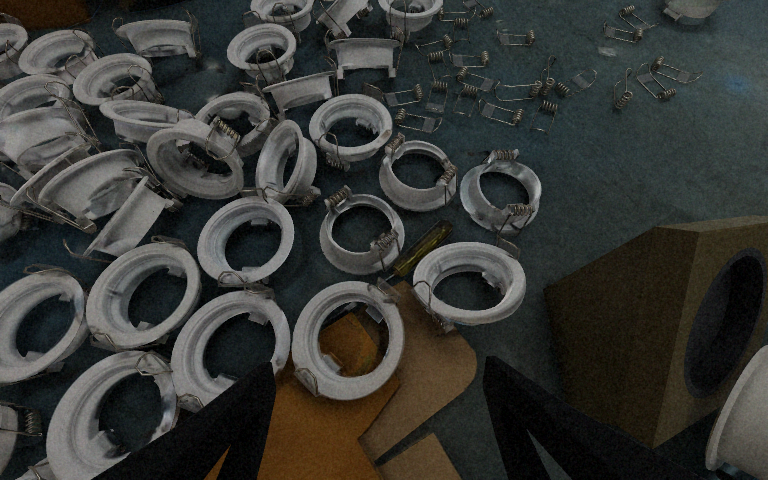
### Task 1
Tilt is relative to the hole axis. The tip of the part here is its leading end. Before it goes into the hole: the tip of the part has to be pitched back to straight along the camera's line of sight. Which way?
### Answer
Away from the lens
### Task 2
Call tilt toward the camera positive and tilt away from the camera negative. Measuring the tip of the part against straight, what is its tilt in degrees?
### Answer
+4°
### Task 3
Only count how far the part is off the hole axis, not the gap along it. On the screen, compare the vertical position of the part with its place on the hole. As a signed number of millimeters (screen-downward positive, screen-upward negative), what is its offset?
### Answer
+32.5 mm
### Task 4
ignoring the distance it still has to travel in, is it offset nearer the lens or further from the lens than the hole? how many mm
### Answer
further from the lens, 22.0 mm
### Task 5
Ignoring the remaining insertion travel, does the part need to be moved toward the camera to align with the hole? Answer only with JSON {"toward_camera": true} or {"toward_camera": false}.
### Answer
{"toward_camera": true}
